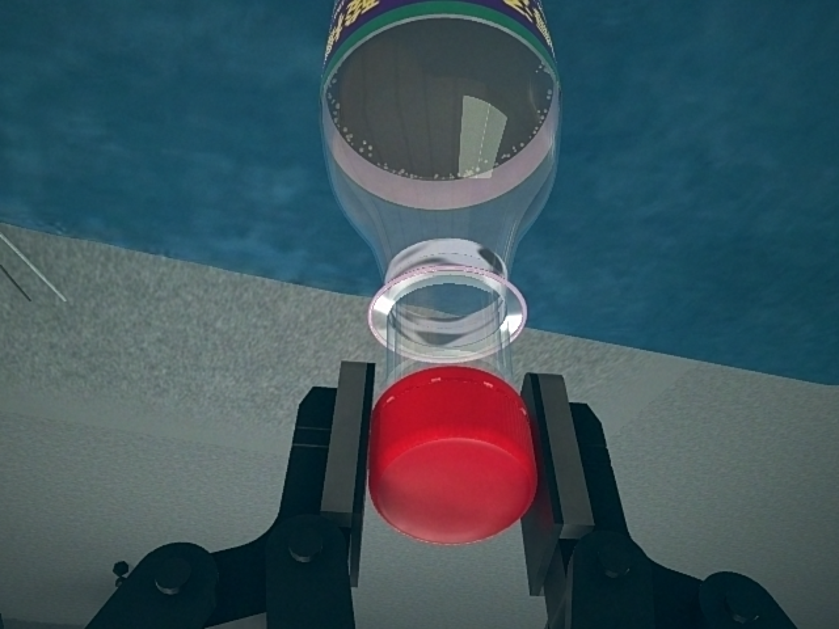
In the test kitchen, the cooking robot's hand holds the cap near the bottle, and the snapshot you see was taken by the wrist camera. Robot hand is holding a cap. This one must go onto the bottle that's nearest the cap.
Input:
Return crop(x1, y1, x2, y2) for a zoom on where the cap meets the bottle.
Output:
crop(320, 290, 570, 540)
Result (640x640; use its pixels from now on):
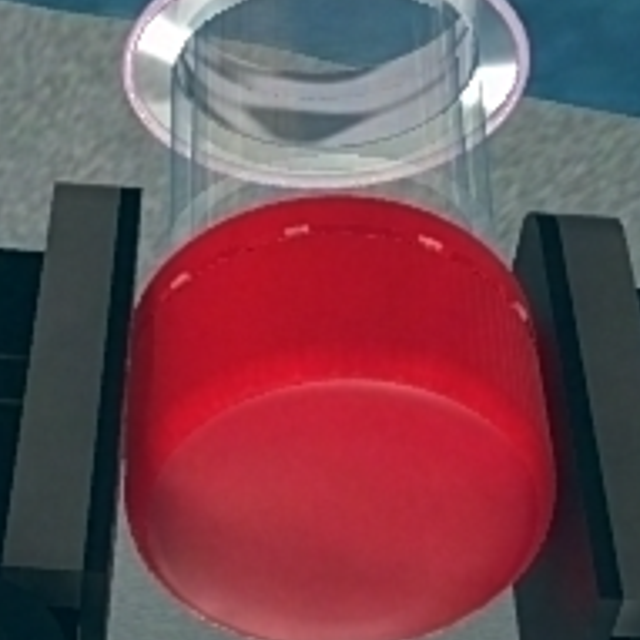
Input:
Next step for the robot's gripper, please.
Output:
Tilt the cap's back end 18° away from the camera, pivoting on its leading end. Move the cap 3.1 mm toward the camera. Then push it straight on.
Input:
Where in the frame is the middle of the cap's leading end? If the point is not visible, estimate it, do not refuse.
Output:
(330, 352)
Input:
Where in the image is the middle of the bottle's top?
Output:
(331, 248)
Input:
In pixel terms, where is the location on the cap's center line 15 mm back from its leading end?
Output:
(340, 502)
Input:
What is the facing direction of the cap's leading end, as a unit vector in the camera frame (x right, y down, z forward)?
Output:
[-0.02, -0.57, 0.82]
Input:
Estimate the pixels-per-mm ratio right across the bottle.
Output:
13.1
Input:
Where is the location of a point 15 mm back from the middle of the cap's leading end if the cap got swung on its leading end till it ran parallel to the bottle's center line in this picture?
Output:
(335, 539)
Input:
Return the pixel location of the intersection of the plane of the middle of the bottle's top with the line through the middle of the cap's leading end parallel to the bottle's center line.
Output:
(327, 269)
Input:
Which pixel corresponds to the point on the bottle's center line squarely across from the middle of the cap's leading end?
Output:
(334, 331)
